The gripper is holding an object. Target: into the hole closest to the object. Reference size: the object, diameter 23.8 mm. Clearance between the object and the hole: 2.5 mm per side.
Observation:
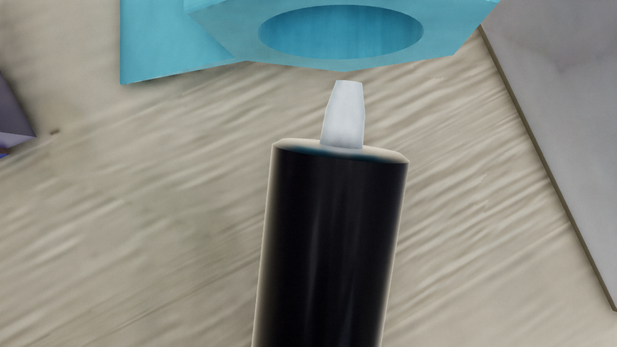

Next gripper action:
Swing the object's tail end 7 deg to the right and 7 deg toward the viewer, pivoting on its leading end. Move the object 1.8 mm to the left and 2.7 mm away from the viewer. Then push it straight in.
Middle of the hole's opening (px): [339, 37]
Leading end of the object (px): [349, 81]
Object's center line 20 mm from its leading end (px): [334, 196]
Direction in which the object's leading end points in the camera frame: [0.11, -0.98, -0.15]
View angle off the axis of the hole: 72 deg
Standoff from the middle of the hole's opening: 8.4 mm
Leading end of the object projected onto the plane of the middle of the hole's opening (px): [349, 32]
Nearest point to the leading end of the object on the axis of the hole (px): [338, 85]
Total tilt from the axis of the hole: 10 deg
